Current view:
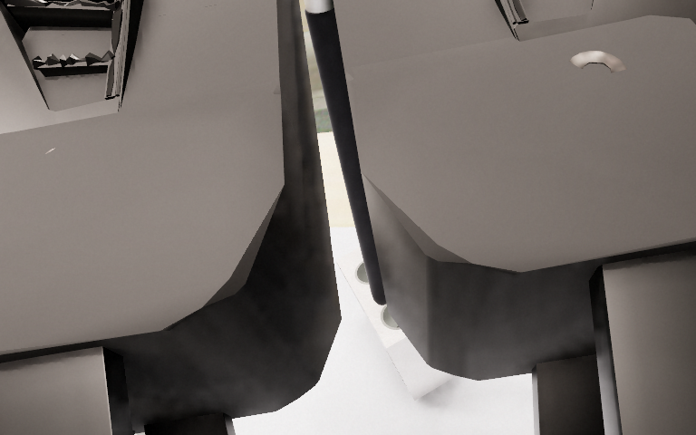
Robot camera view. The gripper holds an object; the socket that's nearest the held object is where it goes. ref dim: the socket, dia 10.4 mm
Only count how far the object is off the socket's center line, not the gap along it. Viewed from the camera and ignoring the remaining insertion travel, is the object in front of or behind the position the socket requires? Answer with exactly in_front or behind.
behind
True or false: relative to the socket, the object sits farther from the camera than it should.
True
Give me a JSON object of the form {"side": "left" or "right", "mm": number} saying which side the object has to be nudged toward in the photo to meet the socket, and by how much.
{"side": "right", "mm": 2.9}
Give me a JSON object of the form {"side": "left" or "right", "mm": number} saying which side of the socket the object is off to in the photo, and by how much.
{"side": "left", "mm": 2.9}
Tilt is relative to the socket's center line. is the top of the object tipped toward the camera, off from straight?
yes
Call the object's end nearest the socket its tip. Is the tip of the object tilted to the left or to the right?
The tip is tilted to the left.
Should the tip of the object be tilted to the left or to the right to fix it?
The tip should be tilted to the right.
